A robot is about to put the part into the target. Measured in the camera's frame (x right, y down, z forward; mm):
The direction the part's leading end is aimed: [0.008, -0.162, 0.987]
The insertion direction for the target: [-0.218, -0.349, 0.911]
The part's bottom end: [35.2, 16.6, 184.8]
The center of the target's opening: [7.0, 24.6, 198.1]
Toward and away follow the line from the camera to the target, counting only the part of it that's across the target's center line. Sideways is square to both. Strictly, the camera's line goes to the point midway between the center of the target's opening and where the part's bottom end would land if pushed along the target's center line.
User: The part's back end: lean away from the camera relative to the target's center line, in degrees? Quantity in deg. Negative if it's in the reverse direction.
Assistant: -17.0
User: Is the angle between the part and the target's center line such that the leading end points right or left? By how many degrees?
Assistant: Right, 4.2°
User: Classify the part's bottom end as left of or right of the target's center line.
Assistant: Right
